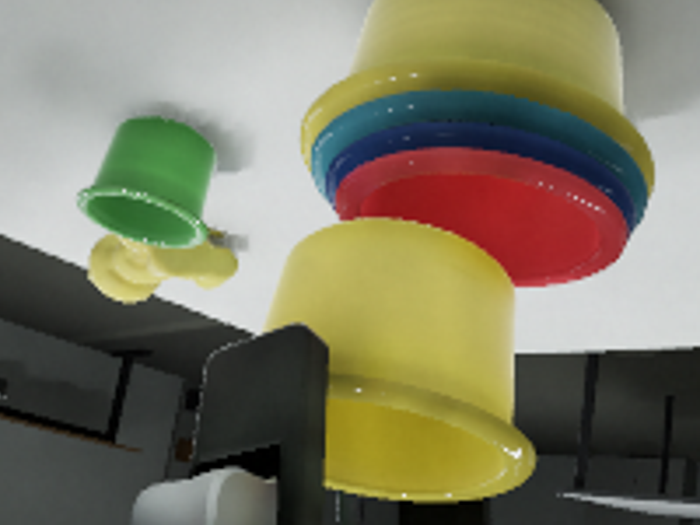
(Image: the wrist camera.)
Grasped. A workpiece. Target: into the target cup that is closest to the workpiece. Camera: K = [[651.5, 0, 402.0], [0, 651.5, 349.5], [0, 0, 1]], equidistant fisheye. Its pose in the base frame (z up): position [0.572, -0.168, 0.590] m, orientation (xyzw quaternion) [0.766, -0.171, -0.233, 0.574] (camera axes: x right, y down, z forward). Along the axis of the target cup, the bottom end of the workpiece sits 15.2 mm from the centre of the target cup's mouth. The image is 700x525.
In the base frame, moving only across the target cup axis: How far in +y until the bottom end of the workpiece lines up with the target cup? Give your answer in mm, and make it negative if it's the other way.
-9.5
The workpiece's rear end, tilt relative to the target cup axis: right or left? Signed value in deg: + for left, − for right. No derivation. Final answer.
0
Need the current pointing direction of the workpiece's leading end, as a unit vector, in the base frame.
[-0.13, -0.20, -0.97]
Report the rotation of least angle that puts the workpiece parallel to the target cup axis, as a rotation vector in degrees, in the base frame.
[12, -8, 0]
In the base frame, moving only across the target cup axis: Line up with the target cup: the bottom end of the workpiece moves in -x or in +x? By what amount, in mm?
+x, 13.2 mm
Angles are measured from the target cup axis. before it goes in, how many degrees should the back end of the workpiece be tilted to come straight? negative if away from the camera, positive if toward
-14°
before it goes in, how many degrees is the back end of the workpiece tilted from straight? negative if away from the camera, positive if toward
+14°
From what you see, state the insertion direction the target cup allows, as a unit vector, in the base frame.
[0.00, 0.00, -1.00]
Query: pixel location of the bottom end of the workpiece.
(400, 285)
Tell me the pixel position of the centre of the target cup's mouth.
(479, 237)
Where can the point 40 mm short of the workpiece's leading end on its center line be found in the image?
(369, 453)
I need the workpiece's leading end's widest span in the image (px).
225 px
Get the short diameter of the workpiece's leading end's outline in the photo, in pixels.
123 px
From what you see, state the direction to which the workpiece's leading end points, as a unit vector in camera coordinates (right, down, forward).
[0.15, -0.87, 0.46]
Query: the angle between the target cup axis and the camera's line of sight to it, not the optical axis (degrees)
66 degrees
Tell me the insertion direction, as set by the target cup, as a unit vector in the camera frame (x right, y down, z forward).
[0.16, -0.96, 0.23]
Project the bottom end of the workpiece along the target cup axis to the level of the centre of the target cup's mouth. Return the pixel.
(410, 225)
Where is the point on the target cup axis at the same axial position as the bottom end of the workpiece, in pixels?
(470, 298)
